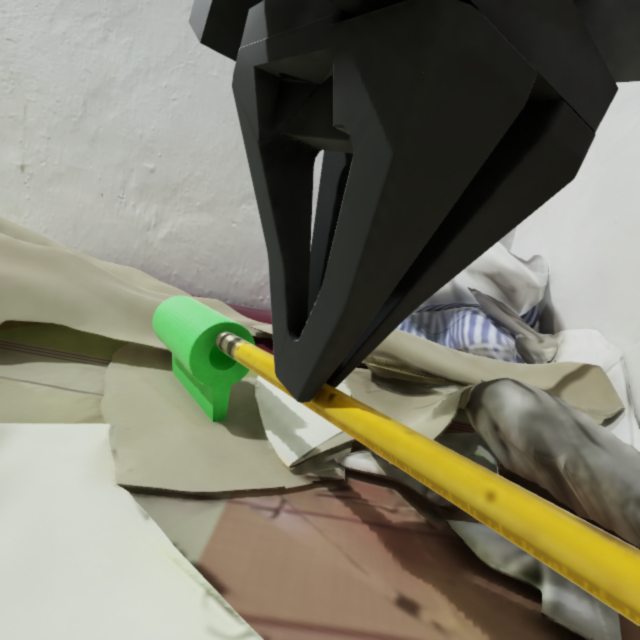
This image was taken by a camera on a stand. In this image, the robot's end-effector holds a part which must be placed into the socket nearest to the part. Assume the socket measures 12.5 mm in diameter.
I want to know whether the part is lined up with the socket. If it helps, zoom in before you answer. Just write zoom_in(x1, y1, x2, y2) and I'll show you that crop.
zoom_in(160, 290, 260, 390)
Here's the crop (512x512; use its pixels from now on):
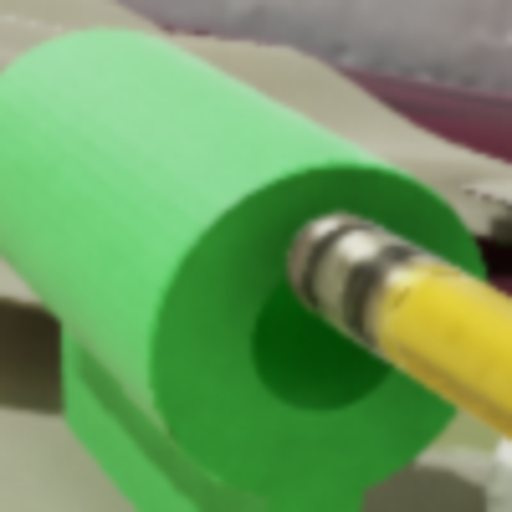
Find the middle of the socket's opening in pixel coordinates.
(330, 335)
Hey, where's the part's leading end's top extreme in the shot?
(328, 211)
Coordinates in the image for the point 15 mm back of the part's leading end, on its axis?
(414, 310)
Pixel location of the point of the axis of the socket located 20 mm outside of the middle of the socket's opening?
(436, 418)
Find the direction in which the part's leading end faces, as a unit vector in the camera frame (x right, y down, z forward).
[-0.59, -0.18, 0.79]
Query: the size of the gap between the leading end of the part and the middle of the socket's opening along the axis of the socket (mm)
2.7
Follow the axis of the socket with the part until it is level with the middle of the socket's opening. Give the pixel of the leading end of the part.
(319, 252)
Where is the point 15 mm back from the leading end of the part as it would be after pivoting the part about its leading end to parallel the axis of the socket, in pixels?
(412, 316)
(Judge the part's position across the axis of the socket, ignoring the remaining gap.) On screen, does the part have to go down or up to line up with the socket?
Down
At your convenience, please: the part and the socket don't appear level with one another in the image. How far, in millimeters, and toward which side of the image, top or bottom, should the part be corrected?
Toward the bottom, 7.0 mm
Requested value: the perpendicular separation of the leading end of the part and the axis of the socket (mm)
7.0
